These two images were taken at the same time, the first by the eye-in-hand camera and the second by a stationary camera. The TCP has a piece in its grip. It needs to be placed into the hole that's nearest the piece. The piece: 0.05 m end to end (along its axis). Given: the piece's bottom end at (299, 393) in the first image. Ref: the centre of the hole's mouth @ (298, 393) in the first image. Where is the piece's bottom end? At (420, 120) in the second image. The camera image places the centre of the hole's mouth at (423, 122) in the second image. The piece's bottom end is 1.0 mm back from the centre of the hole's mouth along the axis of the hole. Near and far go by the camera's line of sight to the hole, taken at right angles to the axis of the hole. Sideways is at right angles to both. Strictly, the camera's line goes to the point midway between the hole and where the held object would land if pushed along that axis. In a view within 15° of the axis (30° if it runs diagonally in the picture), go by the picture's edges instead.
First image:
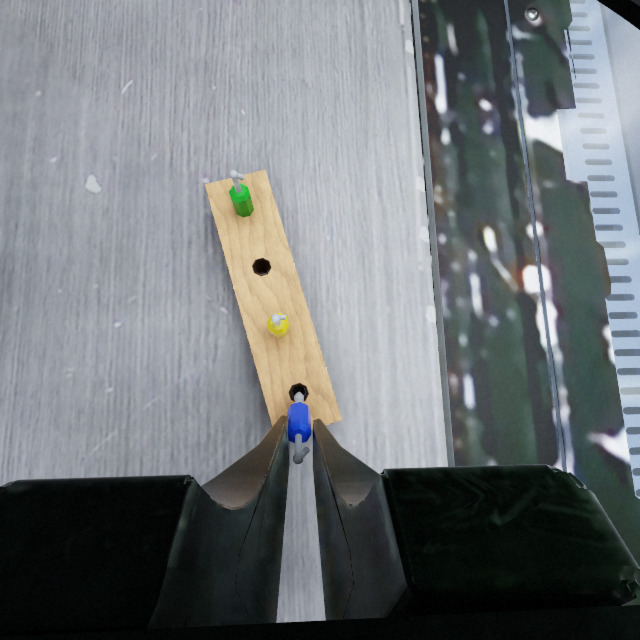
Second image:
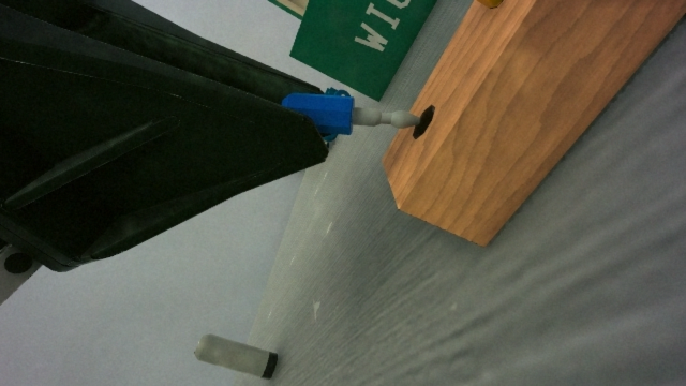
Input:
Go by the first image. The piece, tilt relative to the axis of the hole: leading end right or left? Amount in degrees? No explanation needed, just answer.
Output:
0°
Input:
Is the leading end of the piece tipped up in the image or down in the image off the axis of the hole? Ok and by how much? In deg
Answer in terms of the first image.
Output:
25° up
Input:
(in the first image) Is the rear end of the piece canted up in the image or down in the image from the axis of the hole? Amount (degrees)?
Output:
25° down
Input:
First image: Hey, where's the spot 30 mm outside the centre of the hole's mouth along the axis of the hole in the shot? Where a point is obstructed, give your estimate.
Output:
(298, 396)
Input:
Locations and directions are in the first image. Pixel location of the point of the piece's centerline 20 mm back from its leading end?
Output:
(298, 415)
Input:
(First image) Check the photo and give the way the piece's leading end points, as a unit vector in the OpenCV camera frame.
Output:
[-0.05, -0.27, 0.96]
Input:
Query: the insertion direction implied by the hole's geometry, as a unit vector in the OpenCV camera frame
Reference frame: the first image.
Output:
[-0.06, 0.16, 0.99]
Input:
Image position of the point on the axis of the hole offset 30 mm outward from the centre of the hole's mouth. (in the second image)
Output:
(314, 65)
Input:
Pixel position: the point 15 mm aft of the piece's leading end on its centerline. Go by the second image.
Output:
(360, 116)
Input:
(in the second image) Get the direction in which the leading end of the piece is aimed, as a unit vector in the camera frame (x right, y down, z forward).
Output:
[0.99, 0.09, -0.09]
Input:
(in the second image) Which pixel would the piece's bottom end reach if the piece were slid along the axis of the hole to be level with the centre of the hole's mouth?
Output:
(423, 122)
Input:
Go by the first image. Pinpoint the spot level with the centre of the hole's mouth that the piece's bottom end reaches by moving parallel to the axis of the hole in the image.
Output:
(299, 393)
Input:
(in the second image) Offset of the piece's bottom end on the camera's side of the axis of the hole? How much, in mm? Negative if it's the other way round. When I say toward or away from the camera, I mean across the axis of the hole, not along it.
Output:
0
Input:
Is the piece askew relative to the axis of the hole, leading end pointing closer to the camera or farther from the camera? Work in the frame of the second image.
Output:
closer
